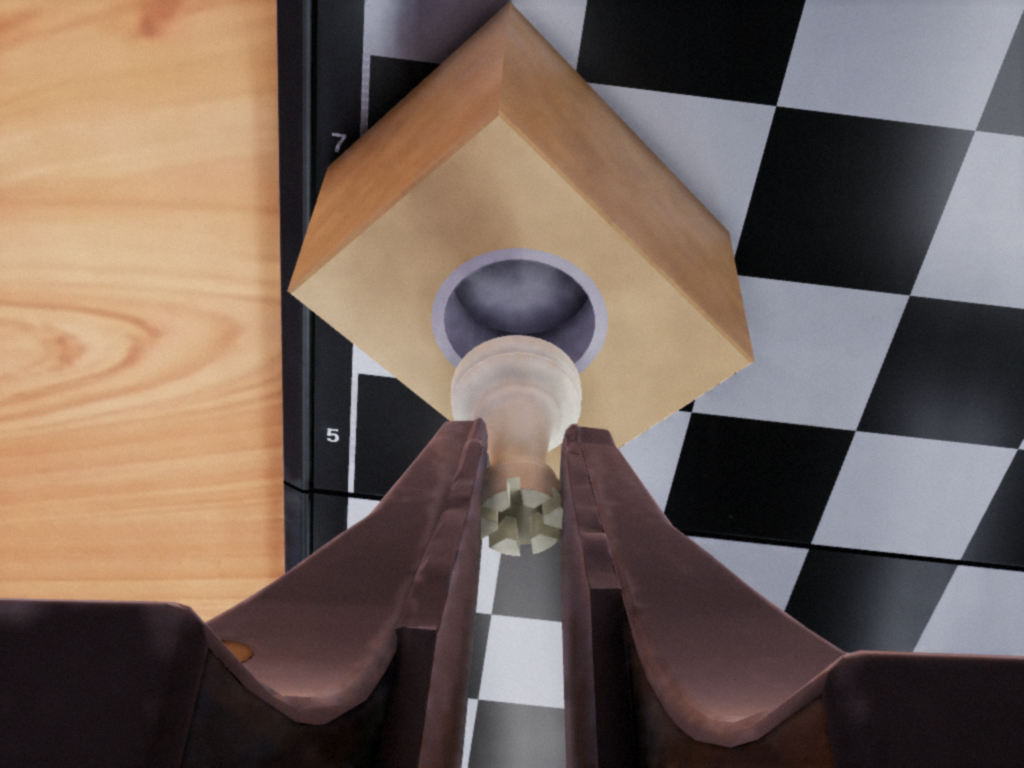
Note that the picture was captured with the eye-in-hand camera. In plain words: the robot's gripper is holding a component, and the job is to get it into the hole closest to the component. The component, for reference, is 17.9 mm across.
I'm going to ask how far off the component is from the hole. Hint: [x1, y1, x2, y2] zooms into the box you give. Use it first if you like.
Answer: [330, 220, 720, 610]
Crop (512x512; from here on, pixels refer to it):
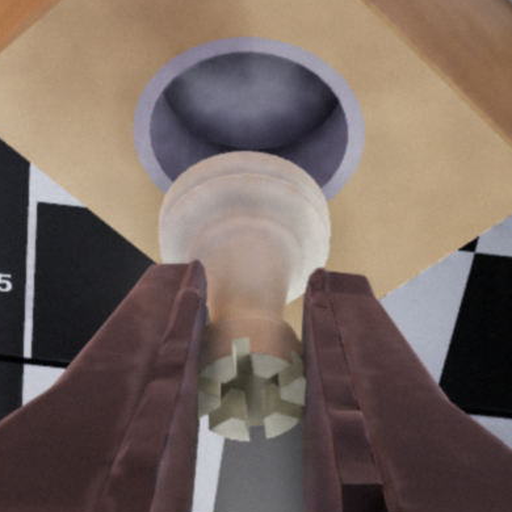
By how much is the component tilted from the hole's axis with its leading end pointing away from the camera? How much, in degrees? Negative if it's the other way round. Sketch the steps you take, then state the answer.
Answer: If it were straight, the component would be seen about 39° from end-on
It's seen about 37° from end-on
Its tail end leans 39 - 37 = 2° towards the camera, so its leading end points away from the camera
Final answer: +2
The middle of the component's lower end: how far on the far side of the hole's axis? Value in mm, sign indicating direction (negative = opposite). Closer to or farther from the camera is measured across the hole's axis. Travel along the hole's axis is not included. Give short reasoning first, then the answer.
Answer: Leading end at (244, 219), hole at (248, 135)
Gap along the axis ≈ 8.6 mm
Pushed straight in, it lands at (247, 169)
Its miss has a component of 34.5 px away from the camera
Scale that way ≈ 7.37 px/mm
Offset = 34.5 / 7.37 = 4.7 mm
Final answer: +4.7
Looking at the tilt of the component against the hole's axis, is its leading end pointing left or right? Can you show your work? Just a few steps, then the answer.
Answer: Leading end at (244, 219)
20 mm back along its center line: (248, 344)
If it were straight, that would be at (236, 351)
The difference has a component of 11.0 px right
At about 10.49 px/mm, that's 11.0 / 10.49 = 1.0 mm
Its tail end leans asin(1.0 / 20) = 3° that way, so its leading end points left
Final answer: Left
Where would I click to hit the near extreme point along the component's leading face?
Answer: (248, 149)
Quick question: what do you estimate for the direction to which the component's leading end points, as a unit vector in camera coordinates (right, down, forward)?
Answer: [-0.02, -0.60, 0.80]
